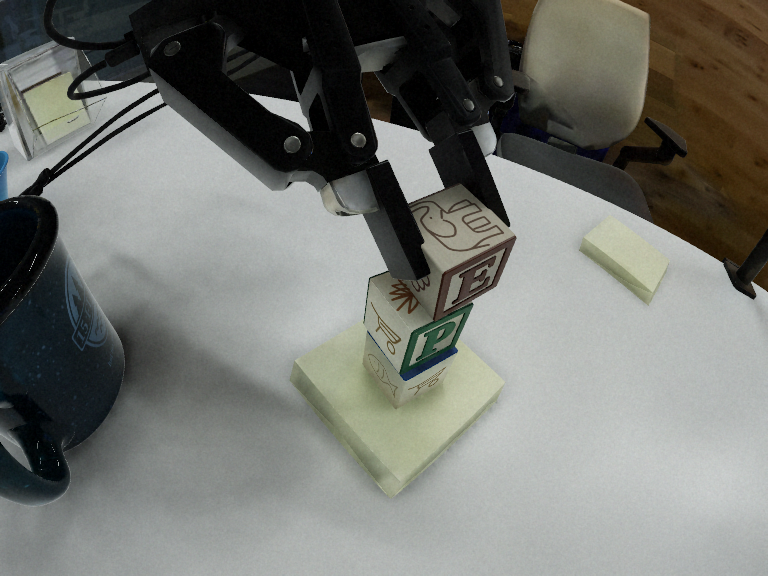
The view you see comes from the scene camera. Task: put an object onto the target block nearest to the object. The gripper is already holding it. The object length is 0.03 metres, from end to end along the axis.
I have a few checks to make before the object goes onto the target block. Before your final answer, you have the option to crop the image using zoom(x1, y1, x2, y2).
zoom(290, 170, 540, 420)
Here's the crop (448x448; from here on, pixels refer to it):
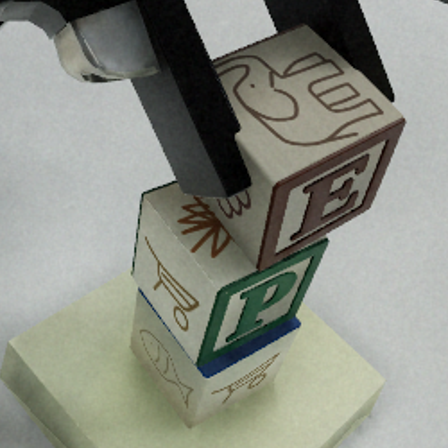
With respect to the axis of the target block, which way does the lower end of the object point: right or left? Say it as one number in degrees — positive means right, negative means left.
+4
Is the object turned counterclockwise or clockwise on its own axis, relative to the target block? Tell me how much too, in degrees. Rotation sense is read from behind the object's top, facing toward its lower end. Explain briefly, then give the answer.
Across its lower end, its midline runs from [237, 141] to [316, 240]
Matched to the target block, that would run from [235, 142] to [318, 239]
So it's rolled about 2° clockwise
=> 2° clockwise
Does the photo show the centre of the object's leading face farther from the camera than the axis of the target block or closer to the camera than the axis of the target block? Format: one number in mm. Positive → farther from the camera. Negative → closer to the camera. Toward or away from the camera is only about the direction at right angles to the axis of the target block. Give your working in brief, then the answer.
Lower end at [275, 188], target block at [236, 215]
Gap along the axis ≈ 4.8 mm
Pushed straight on, it lands at [270, 204]
Its miss has a component of 20.8 px farther from the camera
Scale that way ≈ 3.28 px/mm
Offset = 20.8 / 3.28 = 6.3 mm
=> +6.3
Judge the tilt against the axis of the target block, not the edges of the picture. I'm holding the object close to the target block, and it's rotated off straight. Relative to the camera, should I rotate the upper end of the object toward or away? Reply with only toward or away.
away
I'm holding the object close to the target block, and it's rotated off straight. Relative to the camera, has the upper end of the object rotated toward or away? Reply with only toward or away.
toward
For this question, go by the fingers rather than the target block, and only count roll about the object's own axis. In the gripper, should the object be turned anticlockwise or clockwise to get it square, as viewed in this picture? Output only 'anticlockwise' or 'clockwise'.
anticlockwise
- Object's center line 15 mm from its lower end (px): [284, 144]
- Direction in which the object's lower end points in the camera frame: [0.01, 0.54, 0.84]
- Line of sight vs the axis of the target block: 45°
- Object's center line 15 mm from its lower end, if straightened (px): [292, 135]
